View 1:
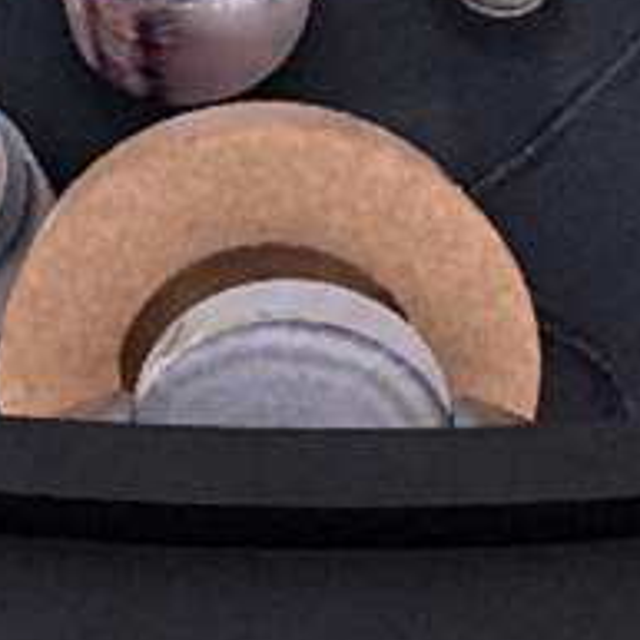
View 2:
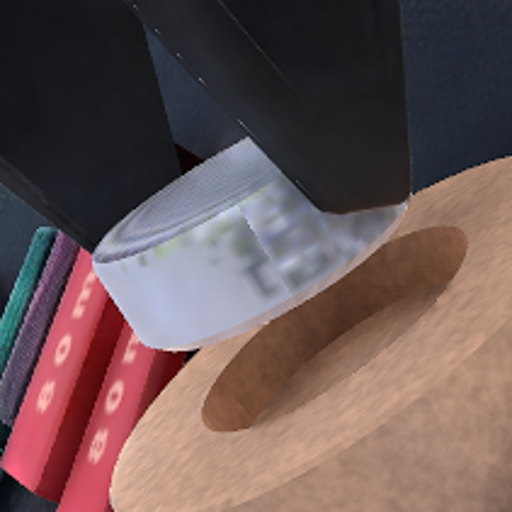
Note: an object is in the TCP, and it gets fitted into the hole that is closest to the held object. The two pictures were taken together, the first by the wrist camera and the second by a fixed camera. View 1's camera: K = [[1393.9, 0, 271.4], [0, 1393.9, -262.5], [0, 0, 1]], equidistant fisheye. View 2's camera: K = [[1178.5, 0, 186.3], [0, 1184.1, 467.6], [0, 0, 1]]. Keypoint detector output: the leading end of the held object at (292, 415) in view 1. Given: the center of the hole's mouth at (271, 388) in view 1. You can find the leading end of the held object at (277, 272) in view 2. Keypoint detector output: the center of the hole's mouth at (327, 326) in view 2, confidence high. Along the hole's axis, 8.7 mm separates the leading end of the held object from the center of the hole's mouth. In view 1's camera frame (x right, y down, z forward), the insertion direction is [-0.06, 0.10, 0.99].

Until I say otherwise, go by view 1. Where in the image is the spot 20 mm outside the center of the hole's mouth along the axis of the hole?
(281, 450)
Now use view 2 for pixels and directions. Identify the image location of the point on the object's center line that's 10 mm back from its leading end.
(237, 199)
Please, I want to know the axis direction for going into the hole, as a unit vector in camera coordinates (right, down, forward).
[0.60, 0.74, 0.31]
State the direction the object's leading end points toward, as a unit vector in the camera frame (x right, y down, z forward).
[0.50, 0.80, 0.34]
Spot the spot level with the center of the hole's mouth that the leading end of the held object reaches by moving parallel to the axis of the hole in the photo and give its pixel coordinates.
(318, 328)
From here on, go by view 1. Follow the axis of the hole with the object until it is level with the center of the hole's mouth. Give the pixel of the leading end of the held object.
(287, 390)
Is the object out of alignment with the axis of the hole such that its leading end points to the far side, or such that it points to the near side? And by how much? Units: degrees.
4° to the near side
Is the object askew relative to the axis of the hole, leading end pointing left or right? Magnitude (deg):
6° right
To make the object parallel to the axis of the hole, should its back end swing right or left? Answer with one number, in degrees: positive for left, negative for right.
-6
